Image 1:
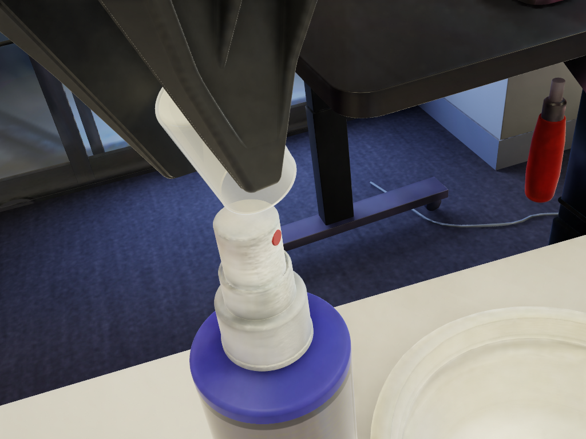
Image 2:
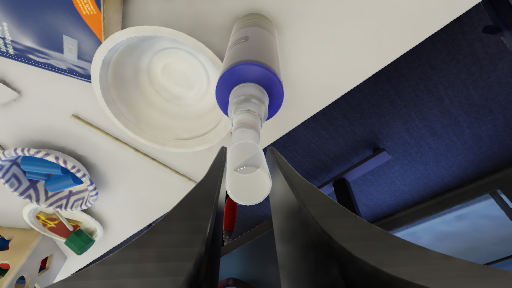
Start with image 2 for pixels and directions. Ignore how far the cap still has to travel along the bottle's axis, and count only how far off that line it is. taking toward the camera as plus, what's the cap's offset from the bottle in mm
-8 mm
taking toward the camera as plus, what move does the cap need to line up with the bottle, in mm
+8 mm
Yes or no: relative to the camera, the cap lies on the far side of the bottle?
Yes
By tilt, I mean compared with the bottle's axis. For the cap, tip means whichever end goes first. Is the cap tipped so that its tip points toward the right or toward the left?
Its tip points toward the left.
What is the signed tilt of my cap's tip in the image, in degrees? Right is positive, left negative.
-4°
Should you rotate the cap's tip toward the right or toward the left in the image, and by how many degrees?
Toward the right, 4°
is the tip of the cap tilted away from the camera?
yes
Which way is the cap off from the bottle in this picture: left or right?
right
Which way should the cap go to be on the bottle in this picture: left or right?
left
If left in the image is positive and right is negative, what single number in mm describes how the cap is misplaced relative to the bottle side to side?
-1 mm
